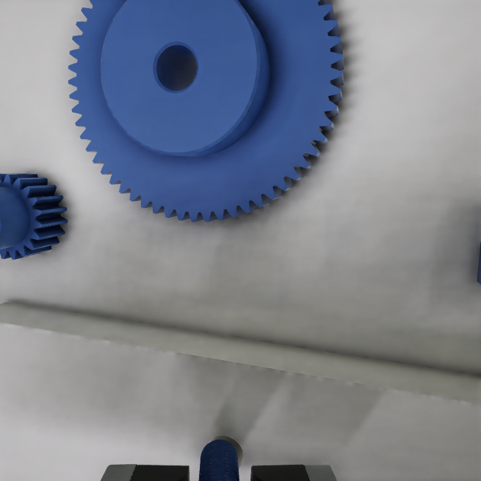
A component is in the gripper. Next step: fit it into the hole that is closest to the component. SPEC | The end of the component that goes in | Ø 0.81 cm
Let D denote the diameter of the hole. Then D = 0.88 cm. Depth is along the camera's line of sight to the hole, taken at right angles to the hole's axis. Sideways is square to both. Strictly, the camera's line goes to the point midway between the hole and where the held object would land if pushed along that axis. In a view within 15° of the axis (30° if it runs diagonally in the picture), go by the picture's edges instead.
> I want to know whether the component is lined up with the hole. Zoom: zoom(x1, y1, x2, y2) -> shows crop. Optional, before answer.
zoom(160, 380, 260, 480)
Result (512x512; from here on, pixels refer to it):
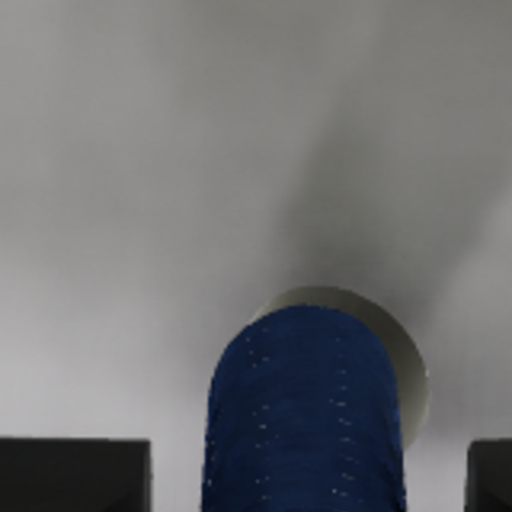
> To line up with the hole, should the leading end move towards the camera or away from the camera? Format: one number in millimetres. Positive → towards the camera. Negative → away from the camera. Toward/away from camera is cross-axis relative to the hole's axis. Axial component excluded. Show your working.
Leading end at [303, 390], hole at [332, 380]
Gap along the axis ≈ 4.6 mm
Pushed straight in, it lands at [333, 327]
Its miss has a component of 45.9 px towards the camera
Scale that way ≈ 18.91 px/mm
Offset = 45.9 / 18.91 = 2.4 mm
Final answer: -2.4
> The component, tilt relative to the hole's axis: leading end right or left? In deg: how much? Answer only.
Left, 13°
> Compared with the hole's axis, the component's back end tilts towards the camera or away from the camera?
Towards
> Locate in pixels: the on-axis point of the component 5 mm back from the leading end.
[303, 454]
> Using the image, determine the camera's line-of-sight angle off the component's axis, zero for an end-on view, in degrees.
28°
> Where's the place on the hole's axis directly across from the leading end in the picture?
[302, 445]
